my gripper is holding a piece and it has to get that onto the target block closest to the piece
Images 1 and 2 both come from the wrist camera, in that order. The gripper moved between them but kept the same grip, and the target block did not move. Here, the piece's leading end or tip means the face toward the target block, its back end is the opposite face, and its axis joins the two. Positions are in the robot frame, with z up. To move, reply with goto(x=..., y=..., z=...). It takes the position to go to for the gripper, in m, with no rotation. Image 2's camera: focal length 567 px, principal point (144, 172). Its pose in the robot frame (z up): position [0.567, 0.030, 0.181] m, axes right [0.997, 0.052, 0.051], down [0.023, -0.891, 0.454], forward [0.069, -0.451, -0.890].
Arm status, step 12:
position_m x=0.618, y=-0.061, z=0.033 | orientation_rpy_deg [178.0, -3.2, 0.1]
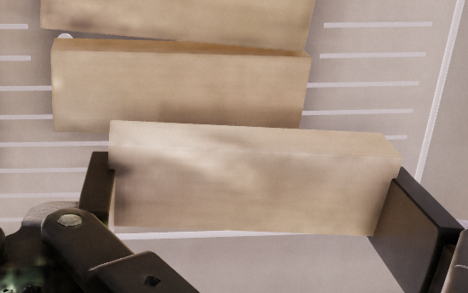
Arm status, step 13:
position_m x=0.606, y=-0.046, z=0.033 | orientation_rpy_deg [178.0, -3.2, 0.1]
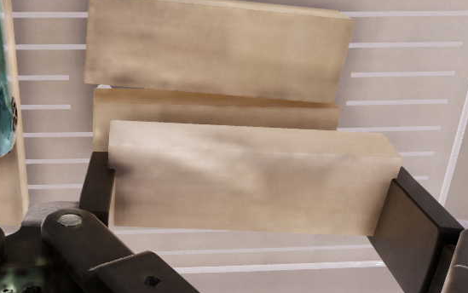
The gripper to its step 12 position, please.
goto(x=0.618, y=-0.061, z=0.033)
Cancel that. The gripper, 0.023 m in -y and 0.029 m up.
goto(x=0.606, y=-0.069, z=0.062)
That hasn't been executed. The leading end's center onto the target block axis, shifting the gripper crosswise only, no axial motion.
goto(x=0.601, y=-0.047, z=0.033)
